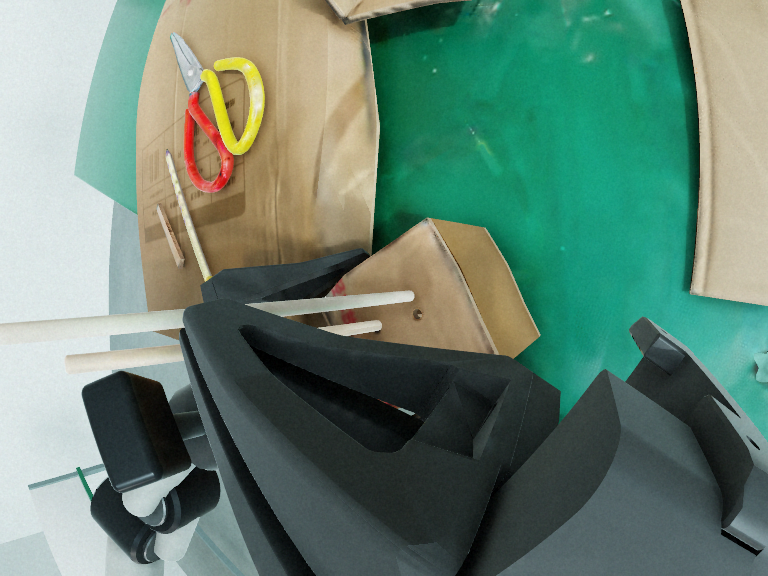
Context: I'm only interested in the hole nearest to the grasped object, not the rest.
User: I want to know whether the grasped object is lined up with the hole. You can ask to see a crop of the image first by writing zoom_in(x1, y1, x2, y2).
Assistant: zoom_in(350, 250, 450, 350)
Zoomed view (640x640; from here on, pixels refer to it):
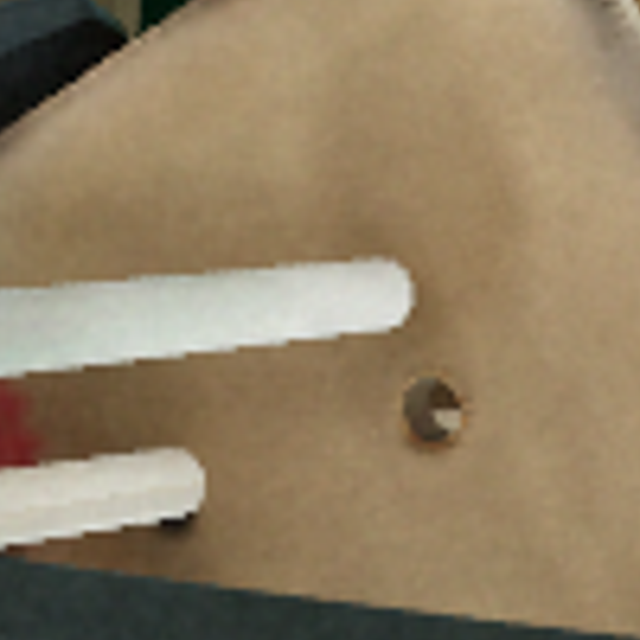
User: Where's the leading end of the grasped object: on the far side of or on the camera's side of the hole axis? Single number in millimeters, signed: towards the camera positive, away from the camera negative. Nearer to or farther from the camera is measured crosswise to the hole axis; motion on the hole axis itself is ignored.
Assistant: -0.7
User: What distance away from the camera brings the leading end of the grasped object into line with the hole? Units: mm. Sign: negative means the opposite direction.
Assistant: -0.7
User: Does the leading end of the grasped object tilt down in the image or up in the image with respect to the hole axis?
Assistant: down
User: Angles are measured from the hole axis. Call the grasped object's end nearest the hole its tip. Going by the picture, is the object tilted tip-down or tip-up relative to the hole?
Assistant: tip-down
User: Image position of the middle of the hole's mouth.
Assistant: (431,410)
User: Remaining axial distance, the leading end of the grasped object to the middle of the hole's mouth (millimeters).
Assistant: 0.6 mm
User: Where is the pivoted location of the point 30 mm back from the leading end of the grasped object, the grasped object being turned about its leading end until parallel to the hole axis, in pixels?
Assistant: (137,342)
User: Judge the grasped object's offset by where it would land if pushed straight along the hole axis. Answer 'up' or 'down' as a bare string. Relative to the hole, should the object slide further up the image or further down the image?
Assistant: down
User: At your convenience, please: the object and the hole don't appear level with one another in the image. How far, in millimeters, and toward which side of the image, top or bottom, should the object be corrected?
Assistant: Toward the bottom, 8.5 mm
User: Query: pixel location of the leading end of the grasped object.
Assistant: (389,292)
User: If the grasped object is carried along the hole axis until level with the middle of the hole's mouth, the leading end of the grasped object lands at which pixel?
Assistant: (393,292)
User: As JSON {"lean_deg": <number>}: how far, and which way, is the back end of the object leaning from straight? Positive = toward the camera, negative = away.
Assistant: {"lean_deg": -3}
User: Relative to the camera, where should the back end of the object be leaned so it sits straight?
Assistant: Toward the camera
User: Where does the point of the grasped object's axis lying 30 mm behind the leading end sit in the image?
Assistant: (110,321)
